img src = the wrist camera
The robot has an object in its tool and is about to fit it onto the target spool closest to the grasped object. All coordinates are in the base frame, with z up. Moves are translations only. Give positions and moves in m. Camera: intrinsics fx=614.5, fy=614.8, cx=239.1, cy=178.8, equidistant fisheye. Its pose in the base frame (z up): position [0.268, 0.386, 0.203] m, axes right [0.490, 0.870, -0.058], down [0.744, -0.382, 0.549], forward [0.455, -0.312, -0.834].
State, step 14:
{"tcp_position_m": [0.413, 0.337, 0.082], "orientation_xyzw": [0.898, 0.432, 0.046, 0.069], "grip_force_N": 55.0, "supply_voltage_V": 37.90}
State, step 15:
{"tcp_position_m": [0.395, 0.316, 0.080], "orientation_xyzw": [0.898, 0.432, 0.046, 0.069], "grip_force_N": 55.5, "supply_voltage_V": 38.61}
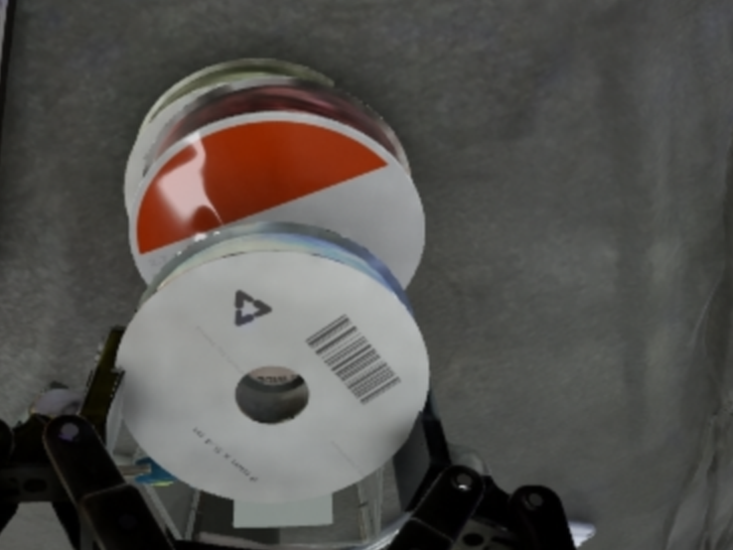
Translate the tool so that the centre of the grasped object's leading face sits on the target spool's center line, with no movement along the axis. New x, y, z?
[0.389, 0.319, 0.080]
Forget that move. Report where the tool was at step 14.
[0.413, 0.337, 0.082]
